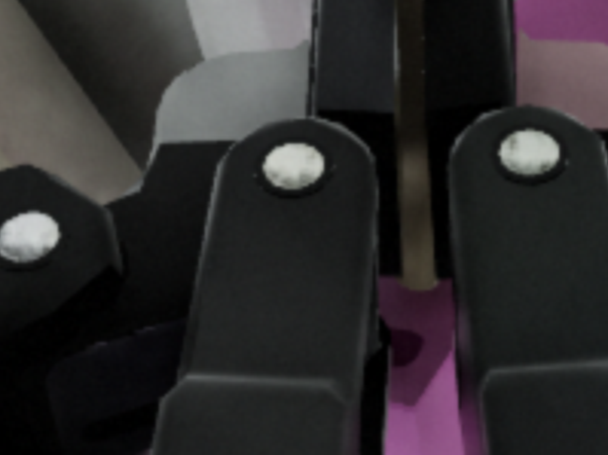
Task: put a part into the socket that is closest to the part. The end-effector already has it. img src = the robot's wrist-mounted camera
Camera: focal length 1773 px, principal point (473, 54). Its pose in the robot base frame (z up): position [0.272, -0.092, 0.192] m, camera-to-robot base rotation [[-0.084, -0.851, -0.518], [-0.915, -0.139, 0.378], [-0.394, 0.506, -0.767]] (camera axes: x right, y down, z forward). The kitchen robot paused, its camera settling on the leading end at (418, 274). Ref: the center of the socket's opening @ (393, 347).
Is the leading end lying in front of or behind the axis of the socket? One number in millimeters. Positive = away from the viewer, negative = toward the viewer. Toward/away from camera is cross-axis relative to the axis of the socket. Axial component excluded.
9.1
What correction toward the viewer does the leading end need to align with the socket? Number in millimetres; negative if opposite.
9.1
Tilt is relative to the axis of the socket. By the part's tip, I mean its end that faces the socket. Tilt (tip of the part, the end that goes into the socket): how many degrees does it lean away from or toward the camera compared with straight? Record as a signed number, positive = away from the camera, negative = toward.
13°
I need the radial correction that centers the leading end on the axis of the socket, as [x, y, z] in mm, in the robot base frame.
[0.0, -1.7, 9.5]
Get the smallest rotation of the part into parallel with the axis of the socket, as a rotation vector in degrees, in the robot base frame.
[0, 9, 10]
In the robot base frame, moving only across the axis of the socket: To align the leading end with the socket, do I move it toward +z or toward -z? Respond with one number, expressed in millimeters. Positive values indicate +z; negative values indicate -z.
9.5
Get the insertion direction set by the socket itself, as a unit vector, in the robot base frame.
[-1.00, 0.00, 0.00]
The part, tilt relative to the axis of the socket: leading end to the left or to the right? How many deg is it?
left, 4°
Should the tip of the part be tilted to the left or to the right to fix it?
The tip should be tilted to the right.
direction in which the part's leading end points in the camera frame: [-0.01, 0.72, 0.69]
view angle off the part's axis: 39°
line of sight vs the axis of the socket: 50°
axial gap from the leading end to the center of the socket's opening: 1.2 mm
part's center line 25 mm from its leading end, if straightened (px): (391, 60)
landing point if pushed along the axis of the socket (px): (419, 283)
